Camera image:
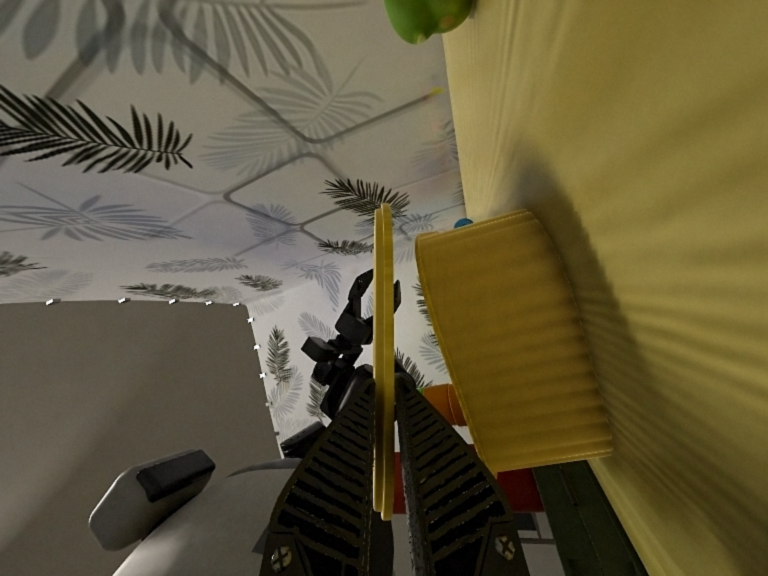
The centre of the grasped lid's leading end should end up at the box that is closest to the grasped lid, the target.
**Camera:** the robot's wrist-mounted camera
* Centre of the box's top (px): [456, 315]
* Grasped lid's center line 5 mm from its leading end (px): [376, 338]
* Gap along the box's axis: 65.4 mm
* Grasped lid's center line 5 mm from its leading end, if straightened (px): [377, 339]
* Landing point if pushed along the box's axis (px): [453, 320]
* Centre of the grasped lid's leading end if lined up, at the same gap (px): [393, 331]
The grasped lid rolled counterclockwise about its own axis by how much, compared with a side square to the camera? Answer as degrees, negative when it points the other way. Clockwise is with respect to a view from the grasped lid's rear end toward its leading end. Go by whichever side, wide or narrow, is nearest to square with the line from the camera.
-2
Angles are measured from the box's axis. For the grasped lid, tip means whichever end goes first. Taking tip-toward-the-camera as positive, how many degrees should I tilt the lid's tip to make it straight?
25 degrees
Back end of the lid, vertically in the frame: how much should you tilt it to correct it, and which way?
14°, down
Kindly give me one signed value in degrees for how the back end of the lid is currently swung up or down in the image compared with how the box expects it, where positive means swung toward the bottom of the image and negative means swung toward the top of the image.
-14°
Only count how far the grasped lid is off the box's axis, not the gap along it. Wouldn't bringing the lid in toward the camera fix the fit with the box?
No
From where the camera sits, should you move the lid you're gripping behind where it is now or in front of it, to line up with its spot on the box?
Behind
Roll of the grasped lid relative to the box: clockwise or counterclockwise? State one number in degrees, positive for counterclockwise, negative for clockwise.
19
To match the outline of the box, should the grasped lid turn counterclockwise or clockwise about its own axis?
Clockwise
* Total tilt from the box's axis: 28°
